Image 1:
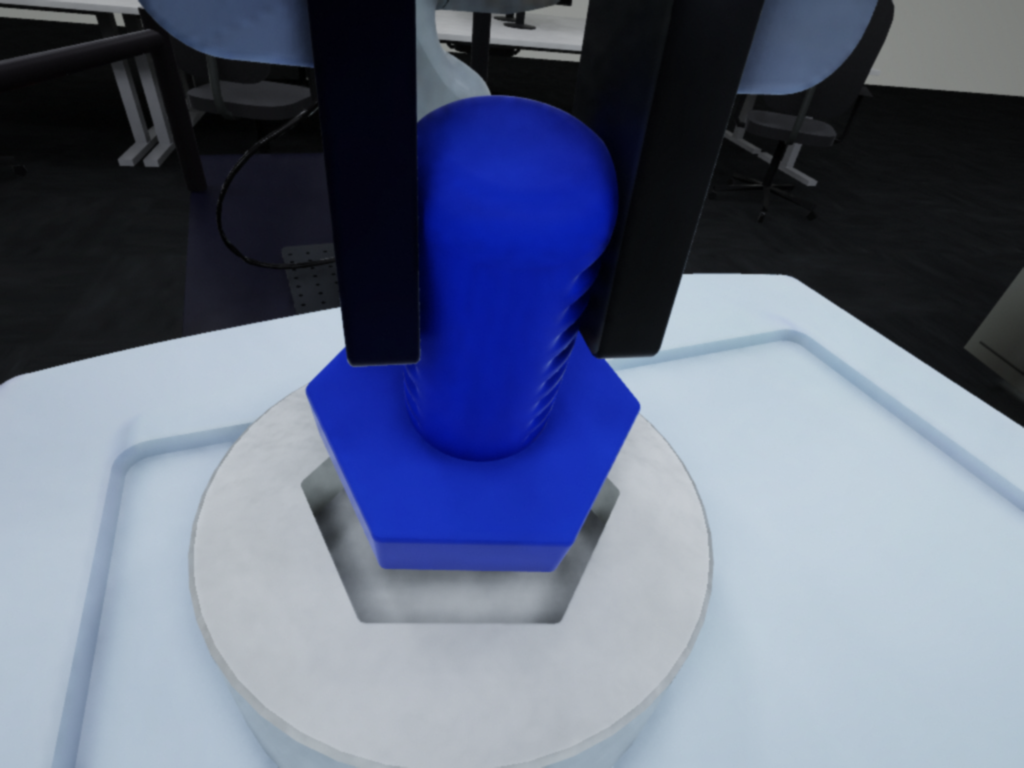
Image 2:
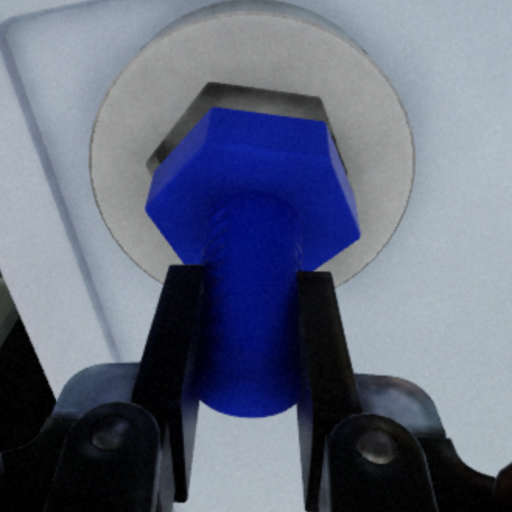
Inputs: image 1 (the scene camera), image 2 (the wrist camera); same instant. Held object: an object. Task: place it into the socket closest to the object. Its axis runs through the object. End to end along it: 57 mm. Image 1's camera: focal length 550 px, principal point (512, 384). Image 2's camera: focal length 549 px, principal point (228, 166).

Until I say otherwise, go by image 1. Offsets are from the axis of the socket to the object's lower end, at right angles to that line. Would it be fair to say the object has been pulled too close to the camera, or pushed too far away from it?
pushed
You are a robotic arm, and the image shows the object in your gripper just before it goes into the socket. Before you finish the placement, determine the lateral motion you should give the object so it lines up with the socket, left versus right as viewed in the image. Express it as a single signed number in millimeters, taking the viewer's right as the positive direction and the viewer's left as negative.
-0.8 mm
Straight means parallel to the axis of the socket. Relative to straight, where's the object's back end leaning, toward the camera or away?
It's leaning toward the camera.
